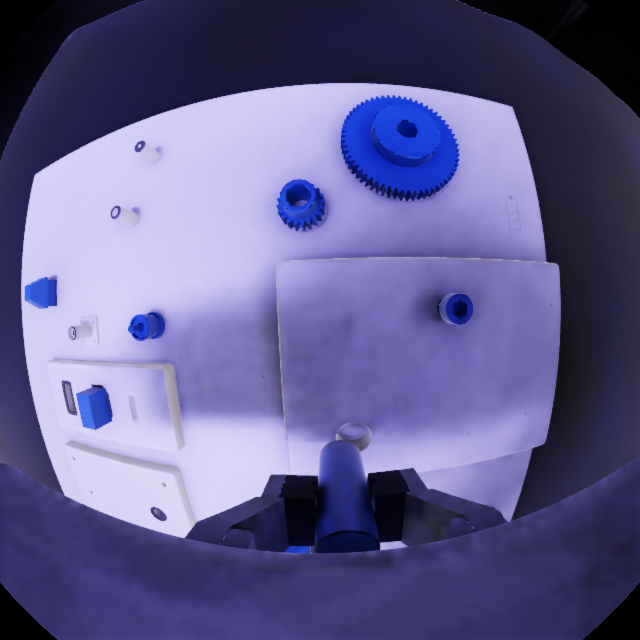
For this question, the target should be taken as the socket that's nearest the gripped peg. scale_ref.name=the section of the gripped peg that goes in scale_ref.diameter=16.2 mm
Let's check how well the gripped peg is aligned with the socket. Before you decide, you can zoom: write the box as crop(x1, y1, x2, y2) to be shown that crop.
crop(210, 390, 410, 590)
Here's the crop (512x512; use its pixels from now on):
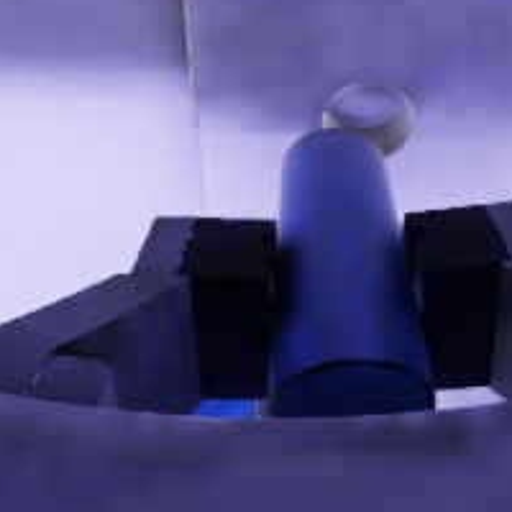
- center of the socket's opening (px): (368, 122)
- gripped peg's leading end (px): (333, 172)
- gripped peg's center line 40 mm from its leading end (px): (345, 351)
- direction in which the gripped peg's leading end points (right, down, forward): [0.03, -0.05, 1.00]
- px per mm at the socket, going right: 5.5
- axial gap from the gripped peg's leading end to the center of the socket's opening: 22.6 mm
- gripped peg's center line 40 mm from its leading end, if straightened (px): (343, 353)
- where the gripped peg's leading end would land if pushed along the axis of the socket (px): (329, 108)

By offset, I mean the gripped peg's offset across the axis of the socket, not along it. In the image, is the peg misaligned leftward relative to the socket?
Yes

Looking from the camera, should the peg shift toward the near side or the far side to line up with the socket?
Far side

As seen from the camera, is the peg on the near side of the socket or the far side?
near

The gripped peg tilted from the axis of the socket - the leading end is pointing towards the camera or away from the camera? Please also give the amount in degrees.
0 degrees

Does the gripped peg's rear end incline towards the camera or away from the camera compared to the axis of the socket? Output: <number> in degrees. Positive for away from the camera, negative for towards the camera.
0
